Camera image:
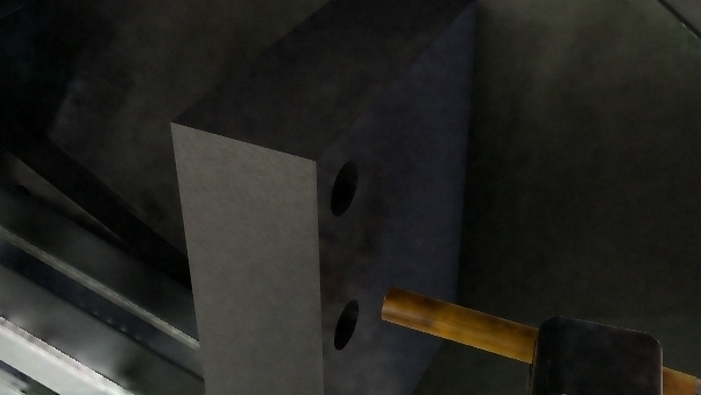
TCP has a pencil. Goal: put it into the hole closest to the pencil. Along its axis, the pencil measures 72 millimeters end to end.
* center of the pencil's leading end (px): [382, 301]
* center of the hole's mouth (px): [346, 325]
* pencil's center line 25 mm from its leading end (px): [510, 339]
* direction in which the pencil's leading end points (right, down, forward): [-0.96, -0.27, 0.08]
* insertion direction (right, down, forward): [-0.95, -0.25, 0.20]
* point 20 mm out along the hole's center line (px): [444, 354]
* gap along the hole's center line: 6.4 mm
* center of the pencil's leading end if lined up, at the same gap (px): [377, 334]
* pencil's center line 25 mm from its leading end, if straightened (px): [508, 338]
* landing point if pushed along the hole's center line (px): [351, 292]
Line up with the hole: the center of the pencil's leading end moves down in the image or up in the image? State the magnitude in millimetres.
down, 6.1 mm
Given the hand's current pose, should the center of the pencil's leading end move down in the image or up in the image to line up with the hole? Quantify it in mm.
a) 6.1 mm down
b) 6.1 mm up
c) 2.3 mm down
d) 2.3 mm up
a
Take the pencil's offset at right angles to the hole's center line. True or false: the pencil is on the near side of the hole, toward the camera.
True
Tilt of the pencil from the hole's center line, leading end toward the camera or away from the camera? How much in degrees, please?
toward, 7°
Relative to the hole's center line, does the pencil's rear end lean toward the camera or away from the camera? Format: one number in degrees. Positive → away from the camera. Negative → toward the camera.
+7
